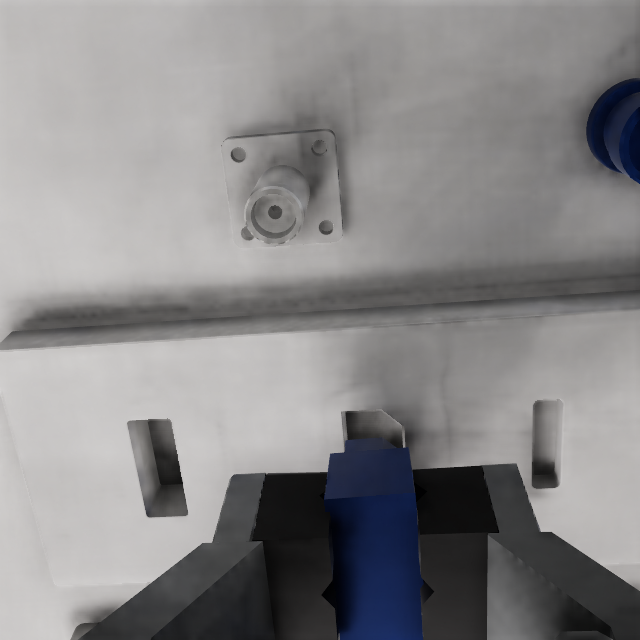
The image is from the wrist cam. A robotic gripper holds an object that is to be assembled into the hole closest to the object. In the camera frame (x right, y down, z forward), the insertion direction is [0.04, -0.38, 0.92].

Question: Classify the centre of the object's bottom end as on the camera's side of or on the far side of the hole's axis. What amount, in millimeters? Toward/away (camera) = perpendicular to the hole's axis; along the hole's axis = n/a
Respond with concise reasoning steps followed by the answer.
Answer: Leading end at (375, 485), hole at (375, 458)
Gap along the axis ≈ 4.7 mm
Pushed straight in, it lands at (374, 469)
Its miss has a component of 10.7 px away from the camera
Scale that way ≈ 5.03 px/mm
Offset = 10.7 / 5.03 = 2.1 mm
So: 2.1 mm to the far side
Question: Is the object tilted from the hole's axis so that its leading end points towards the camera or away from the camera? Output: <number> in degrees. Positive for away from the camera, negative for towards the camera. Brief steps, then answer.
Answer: If it were straight, the object would be seen about 35° from end-on
It's seen about 24° from end-on
Its tail end leans 35 - 24 = 11° towards the camera, so its leading end points away from the camera
So: 11
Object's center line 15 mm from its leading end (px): (376, 528)
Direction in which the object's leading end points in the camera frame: [0.06, -0.20, 0.98]
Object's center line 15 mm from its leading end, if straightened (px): (377, 545)
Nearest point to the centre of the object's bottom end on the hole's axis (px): (376, 474)
